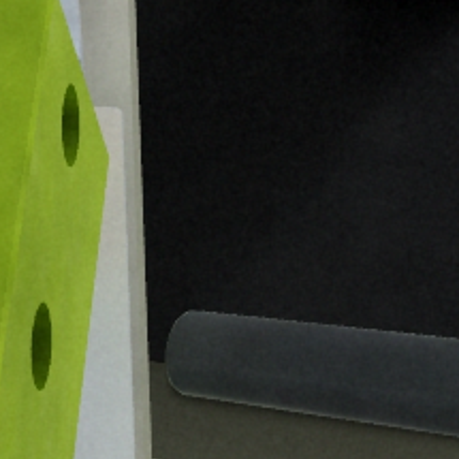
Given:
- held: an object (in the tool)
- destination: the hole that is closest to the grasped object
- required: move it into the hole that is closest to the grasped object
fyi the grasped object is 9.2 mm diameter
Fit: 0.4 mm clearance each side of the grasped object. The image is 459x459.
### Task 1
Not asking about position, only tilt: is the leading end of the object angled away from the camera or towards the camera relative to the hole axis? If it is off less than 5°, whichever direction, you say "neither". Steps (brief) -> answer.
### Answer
If it were straight, the object would be seen about 82° from end-on
It's seen about 60° from end-on
Its back end leans 82 - 60 = 22° towards the camera, so its leading end points away from the camera
=> away
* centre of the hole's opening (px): (41, 346)
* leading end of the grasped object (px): (184, 351)
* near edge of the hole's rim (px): (31, 345)
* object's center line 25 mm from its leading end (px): (412, 381)
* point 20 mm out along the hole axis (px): (225, 353)
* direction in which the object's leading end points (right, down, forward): [-0.75, -0.08, 0.65]
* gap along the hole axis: 15.6 mm
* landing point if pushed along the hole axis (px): (42, 345)
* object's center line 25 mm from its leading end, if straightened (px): (432, 361)
